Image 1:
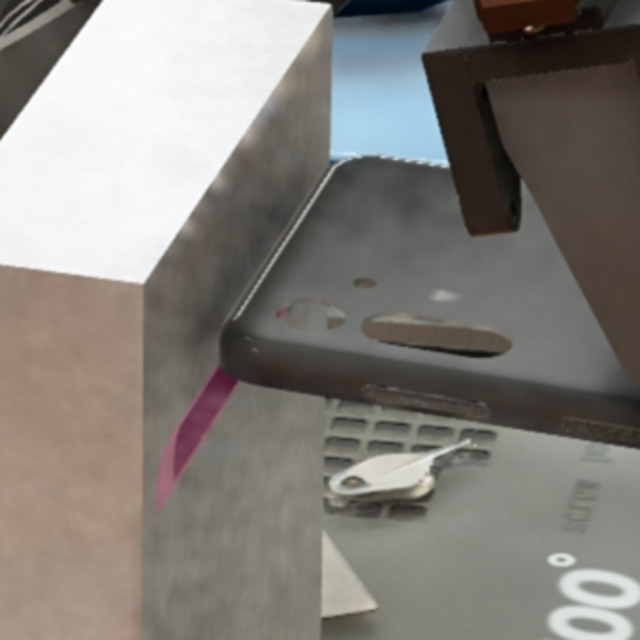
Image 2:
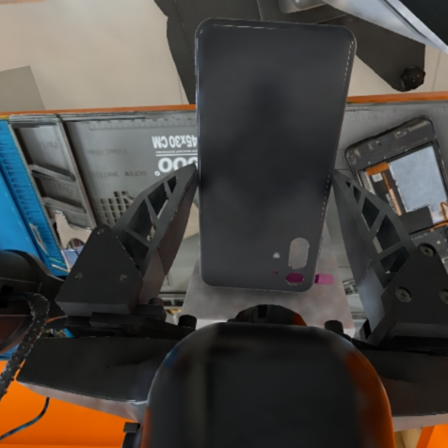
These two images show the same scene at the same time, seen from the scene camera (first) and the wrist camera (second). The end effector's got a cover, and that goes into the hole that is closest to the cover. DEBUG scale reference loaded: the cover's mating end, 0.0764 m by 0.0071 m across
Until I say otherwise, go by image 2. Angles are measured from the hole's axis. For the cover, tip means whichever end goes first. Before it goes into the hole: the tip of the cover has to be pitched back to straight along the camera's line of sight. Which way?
Away from the lens
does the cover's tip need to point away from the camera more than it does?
yes
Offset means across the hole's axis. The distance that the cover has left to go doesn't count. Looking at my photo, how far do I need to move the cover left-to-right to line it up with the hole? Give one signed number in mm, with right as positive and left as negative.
+7.0 mm
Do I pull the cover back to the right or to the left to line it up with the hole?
right
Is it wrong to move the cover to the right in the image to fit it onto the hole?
No
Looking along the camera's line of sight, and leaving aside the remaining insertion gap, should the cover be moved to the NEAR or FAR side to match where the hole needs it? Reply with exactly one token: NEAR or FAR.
FAR
